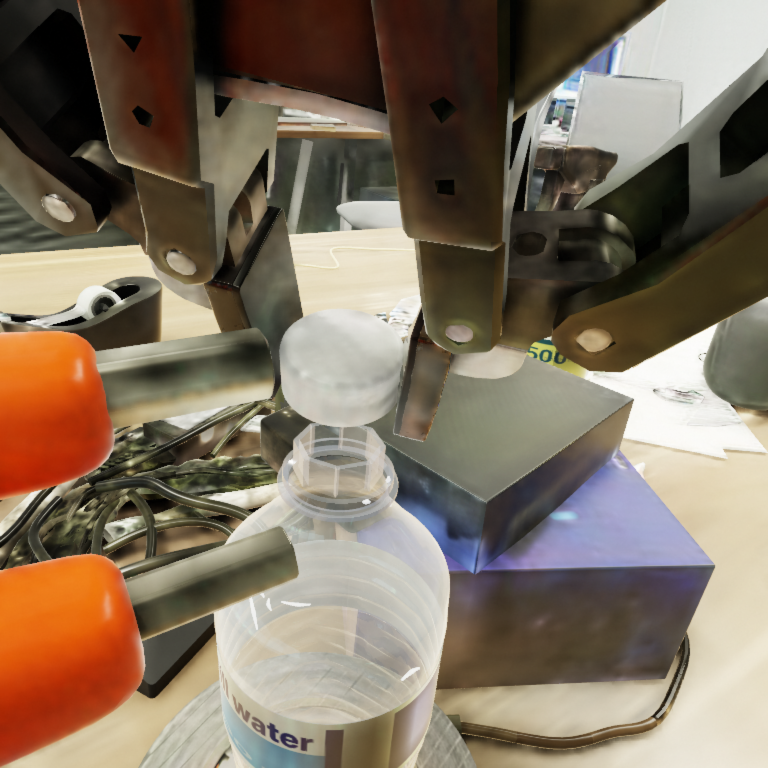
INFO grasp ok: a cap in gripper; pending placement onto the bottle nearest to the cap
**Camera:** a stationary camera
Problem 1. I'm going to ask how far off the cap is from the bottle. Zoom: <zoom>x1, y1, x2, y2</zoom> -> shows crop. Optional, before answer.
<zoom>220, 290, 450, 520</zoom>
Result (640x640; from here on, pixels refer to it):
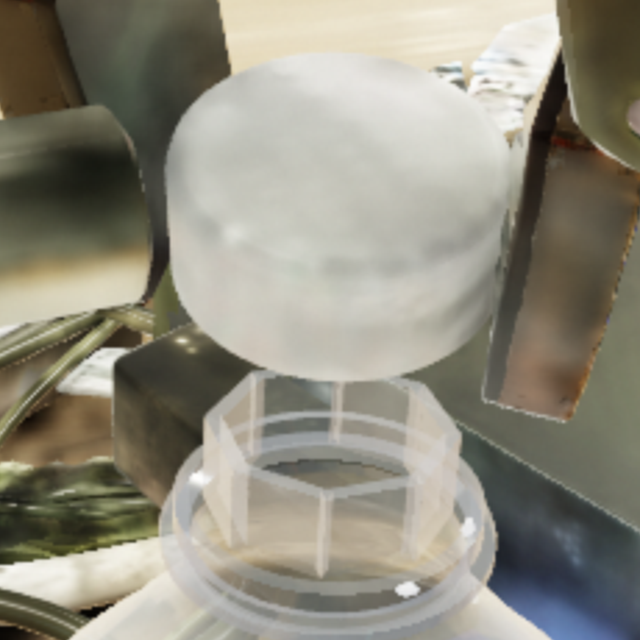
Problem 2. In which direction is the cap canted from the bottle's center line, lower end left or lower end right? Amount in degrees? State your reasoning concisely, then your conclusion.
Lower end at [339, 256]
10 mm back along its center line: [347, 159]
If it were straight, that would be at [346, 140]
The difference has a component of 1.6 px right
At about 13.27 px/mm, that's 1.6 / 13.27 = 0.1 mm
Its top leans asin(0.1 / 10) = 1° that way, so its lower end points left
Answer: Left, 1°
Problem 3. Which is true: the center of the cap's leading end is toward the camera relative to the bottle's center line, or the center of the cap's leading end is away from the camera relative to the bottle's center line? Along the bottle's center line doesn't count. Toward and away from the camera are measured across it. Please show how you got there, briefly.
Lower end at [339, 256], bottle at [334, 426]
Gap along the axis ≈ 17.7 mm
Pushed straight on, it lands at [327, 444]
Its miss has a component of 18.7 px toward the camera
Scale that way ≈ 6.55 px/mm
Offset = 18.7 / 6.55 = 2.9 mm
Answer: Toward
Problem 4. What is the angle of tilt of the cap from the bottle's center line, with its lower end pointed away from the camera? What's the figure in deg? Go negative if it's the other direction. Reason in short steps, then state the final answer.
If it were straight, the cap would be seen about 63° from end-on
It's seen about 47° from end-on
Its top leans 63 - 47 = 16° toward the camera, so its lower end points away from the camera
Answer: 16
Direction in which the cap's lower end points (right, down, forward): [-0.11, 0.72, 0.68]
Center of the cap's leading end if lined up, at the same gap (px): [346, 241]
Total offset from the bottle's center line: 2.9 mm
